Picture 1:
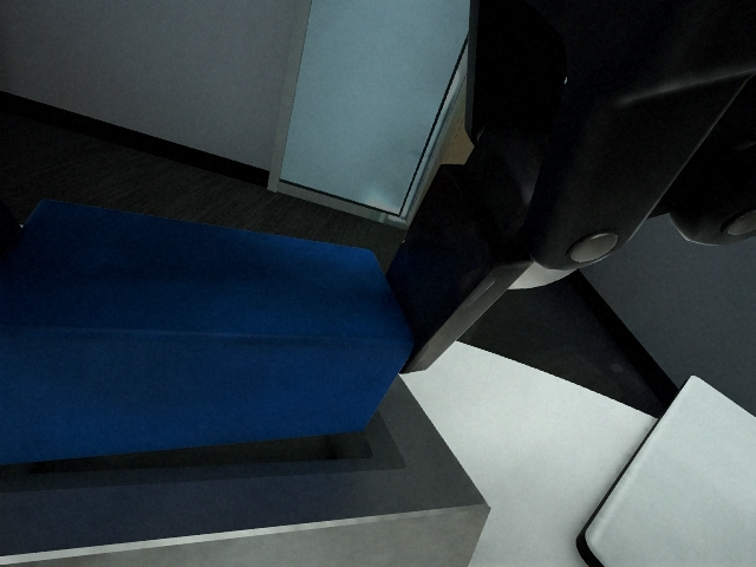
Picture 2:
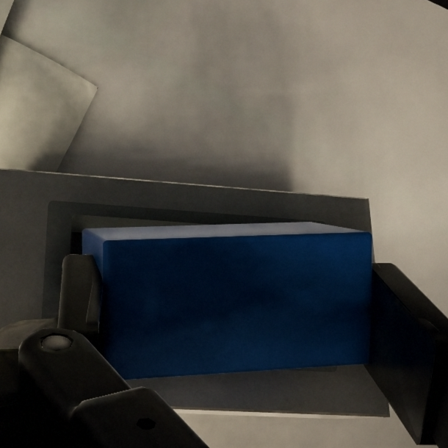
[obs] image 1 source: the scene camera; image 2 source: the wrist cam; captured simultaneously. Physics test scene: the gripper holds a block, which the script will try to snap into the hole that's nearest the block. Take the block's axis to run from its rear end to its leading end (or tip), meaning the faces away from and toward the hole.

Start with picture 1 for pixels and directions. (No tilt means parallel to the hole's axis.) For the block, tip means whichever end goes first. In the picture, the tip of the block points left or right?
left
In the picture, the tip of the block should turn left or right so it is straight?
right
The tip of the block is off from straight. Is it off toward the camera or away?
away
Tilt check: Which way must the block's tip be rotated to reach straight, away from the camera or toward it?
The tip must be rotated 21° toward the camera.
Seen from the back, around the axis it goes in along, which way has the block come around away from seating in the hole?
Counterclockwise
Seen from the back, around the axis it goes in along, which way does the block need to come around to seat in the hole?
Clockwise
